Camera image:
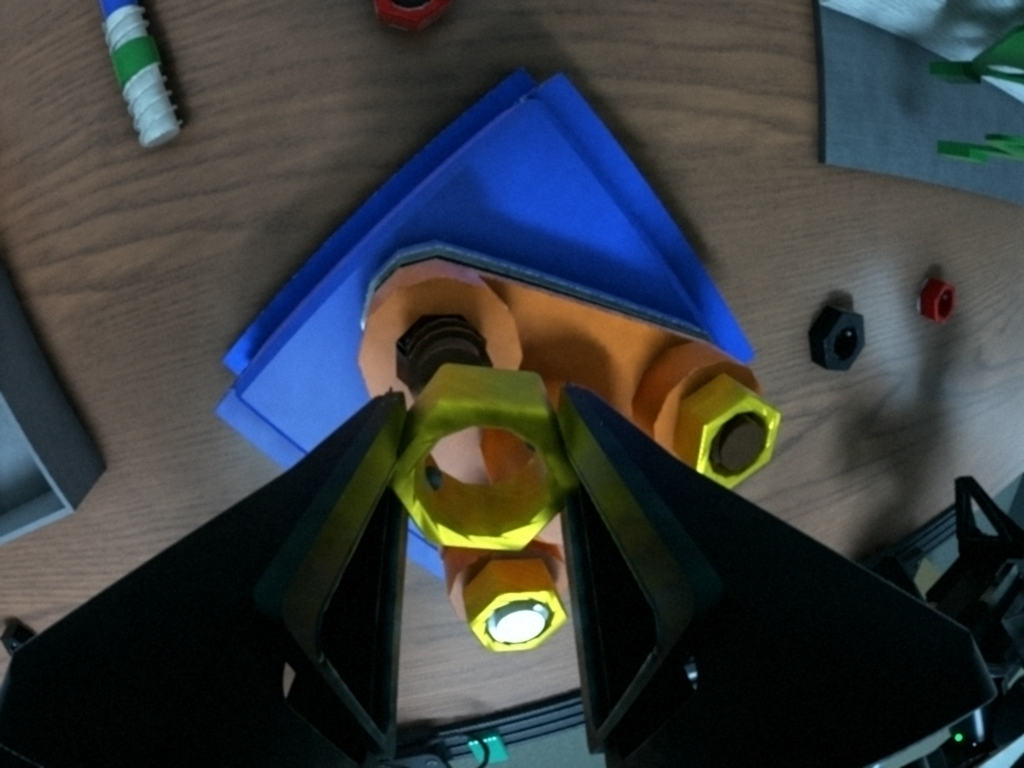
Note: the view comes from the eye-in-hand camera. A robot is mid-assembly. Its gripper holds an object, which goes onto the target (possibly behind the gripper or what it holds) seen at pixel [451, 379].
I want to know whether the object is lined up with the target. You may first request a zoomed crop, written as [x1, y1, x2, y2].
[350, 270, 640, 560]
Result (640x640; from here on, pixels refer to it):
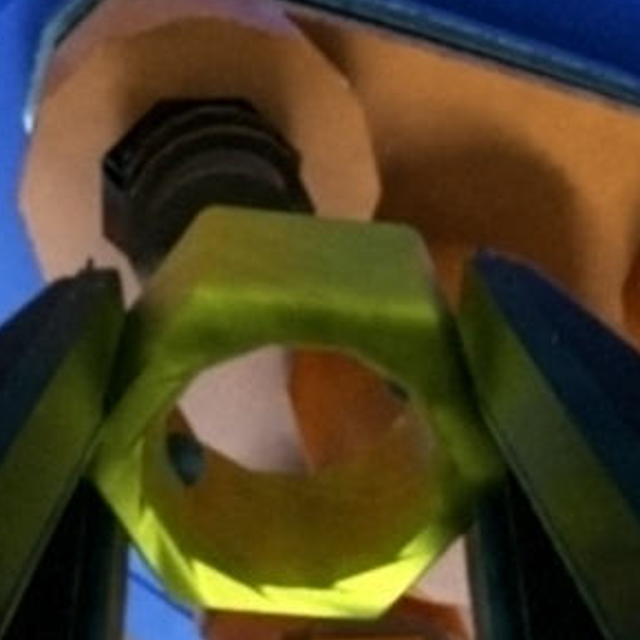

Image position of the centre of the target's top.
(222, 242)

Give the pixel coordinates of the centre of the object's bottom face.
(291, 368)

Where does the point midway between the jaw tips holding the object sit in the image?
(292, 329)

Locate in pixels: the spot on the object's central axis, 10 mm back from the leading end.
(293, 431)

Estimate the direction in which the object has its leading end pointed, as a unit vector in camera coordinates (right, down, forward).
[-0.06, -0.41, 0.91]

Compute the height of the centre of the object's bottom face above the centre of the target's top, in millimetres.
20.4 mm

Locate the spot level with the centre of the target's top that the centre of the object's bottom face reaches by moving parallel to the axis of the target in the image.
(261, 274)

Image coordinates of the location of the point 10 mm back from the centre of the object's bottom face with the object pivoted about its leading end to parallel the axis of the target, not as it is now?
(311, 428)

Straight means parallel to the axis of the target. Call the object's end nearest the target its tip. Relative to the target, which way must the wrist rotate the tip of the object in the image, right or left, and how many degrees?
Left, 9 degrees

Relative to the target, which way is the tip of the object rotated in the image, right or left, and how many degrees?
Right, 9 degrees

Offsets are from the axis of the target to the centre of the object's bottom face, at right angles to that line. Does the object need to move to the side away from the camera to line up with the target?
No
